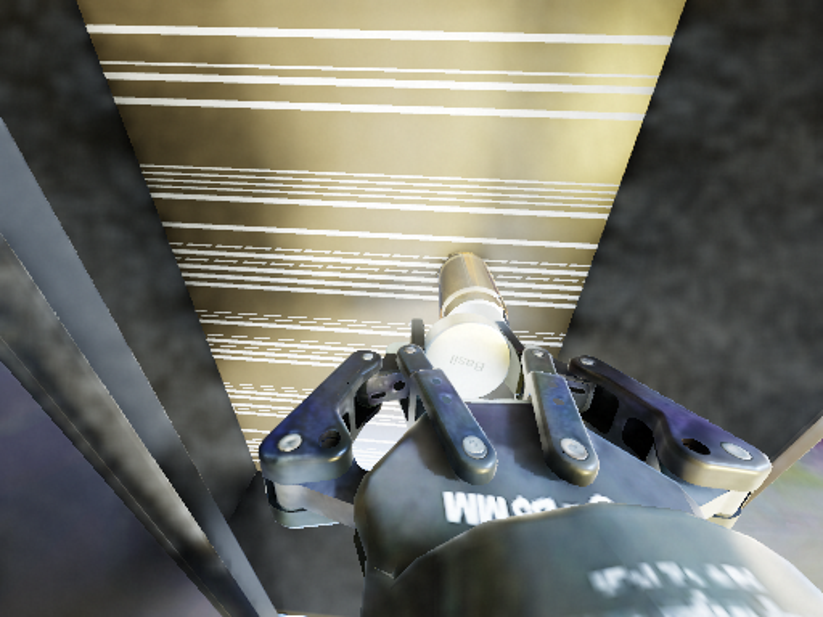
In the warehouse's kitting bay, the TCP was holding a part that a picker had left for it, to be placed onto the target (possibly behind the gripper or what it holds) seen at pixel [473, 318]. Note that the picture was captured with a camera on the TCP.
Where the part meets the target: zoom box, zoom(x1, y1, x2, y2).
zoom(380, 230, 580, 430)
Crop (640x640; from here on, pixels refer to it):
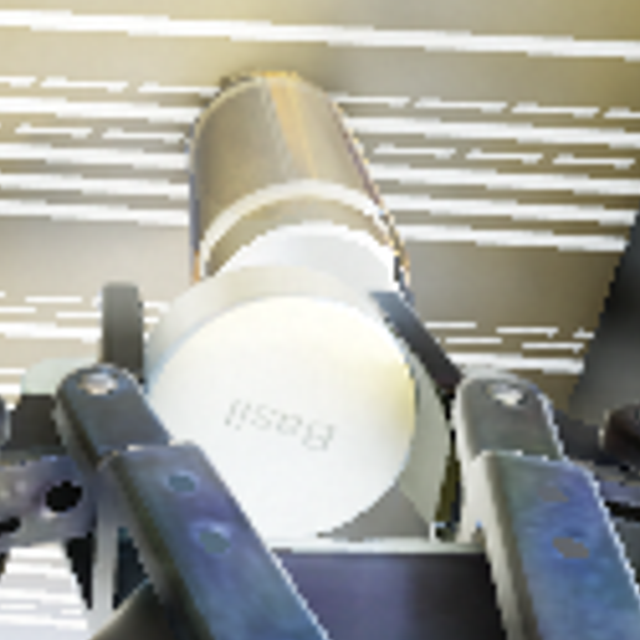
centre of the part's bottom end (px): (264, 383)
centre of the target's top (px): (299, 283)
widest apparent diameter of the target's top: 213 px
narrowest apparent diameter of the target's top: 178 px
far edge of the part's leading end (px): (289, 491)
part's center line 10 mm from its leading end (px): (275, 413)
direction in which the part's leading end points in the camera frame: [0.00, -0.33, 0.95]
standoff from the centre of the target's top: 35 mm
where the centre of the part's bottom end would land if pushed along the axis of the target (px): (248, 280)
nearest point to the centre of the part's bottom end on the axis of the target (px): (326, 387)
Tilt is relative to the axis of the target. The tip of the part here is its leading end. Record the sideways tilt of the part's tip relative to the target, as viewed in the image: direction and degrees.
Left, 6°
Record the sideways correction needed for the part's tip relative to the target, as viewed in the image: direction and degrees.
Right, 6°
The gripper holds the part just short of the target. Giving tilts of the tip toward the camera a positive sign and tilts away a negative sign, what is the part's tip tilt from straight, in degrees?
-8°
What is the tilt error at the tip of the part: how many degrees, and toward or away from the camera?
8° away from the camera
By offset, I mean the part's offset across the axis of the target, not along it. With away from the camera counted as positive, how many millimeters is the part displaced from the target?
-3 mm
